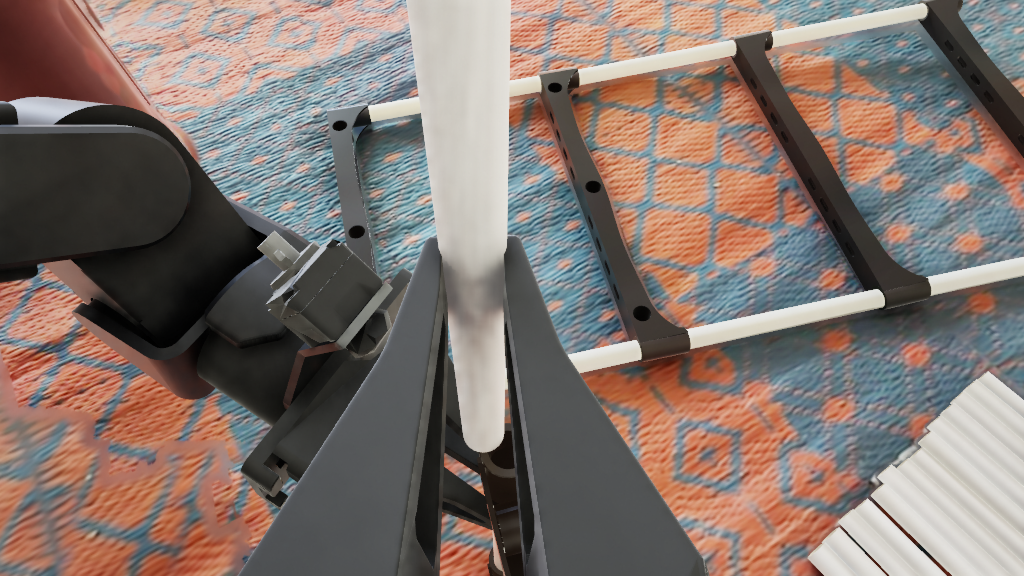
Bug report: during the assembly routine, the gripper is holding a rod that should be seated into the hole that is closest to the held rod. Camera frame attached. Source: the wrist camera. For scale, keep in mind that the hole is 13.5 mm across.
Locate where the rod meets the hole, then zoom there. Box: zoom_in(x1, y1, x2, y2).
zoom_in(420, 370, 570, 520)
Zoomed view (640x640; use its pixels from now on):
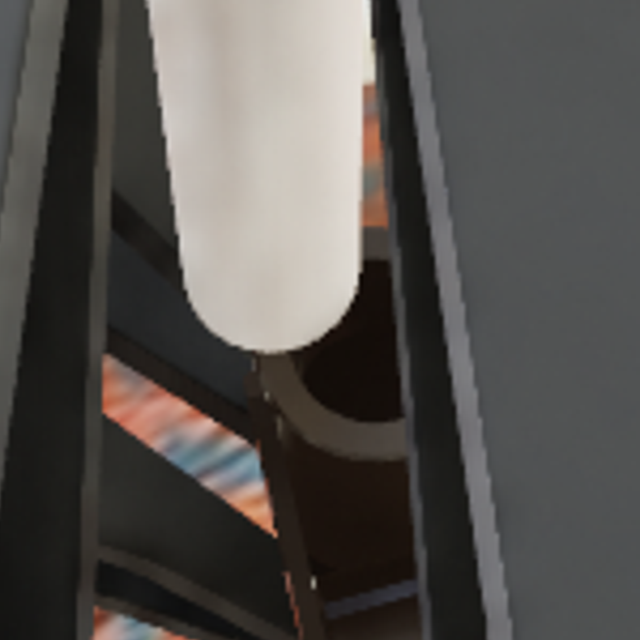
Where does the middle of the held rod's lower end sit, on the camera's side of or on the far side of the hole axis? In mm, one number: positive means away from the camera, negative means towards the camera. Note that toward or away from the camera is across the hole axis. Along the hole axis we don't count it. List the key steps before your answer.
Lower end at (271, 266), hole at (374, 339)
Gap along the axis ≈ 13.1 mm
Pushed straight in, it lands at (275, 325)
Its miss has a component of 17.8 px away from the camera
Scale that way ≈ 12.09 px/mm
Offset = 17.8 / 12.09 = 1.5 mm
Final answer: 1.5
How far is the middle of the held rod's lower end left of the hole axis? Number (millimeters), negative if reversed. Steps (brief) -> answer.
Lower end at (271, 266), hole at (374, 339)
Gap along the axis ≈ 13.1 mm
Pushed straight in, it lands at (275, 325)
Its miss has a component of 98.8 px left
Scale that way ≈ 12.51 px/mm
Offset = 98.8 / 12.51 = 7.9 mm
Final answer: 7.9
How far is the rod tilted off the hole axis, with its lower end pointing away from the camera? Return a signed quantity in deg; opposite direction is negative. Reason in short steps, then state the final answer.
If it were straight, the rod would be seen about 21° from end-on
It's seen about 20° from end-on
Its top leans 21 - 20 = 1° towards the camera, so its lower end points away from the camera
Final answer: 1
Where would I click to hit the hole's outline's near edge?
(377, 423)
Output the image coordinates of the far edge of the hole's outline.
(371, 258)
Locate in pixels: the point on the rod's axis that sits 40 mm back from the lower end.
(259, 52)
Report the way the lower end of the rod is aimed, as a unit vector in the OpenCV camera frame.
[-0.01, 0.52, 0.85]
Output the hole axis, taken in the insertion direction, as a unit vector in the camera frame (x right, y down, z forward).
[-0.01, 0.54, 0.84]
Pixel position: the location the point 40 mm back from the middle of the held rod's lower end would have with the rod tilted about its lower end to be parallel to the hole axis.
(255, 44)
